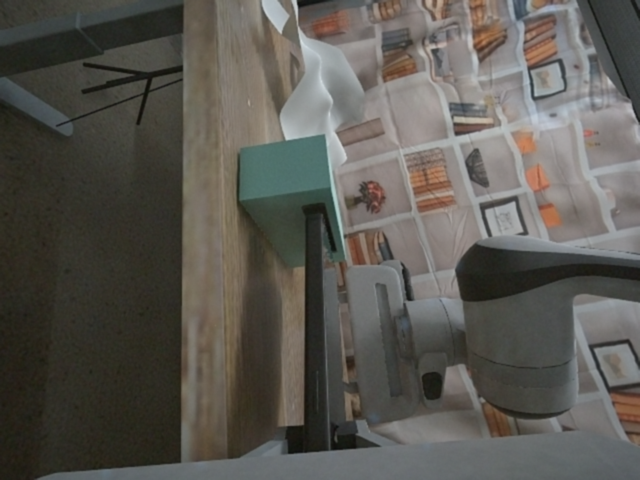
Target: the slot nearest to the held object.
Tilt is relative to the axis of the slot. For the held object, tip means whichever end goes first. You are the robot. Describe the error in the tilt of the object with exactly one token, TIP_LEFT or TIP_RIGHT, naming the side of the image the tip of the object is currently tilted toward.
TIP_RIGHT

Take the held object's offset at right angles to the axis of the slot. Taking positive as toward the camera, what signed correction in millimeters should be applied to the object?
-3 mm

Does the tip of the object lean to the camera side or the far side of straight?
It leans to the far side, by 15°.

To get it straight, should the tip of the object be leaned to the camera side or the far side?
Lean it 15° to the camera side.
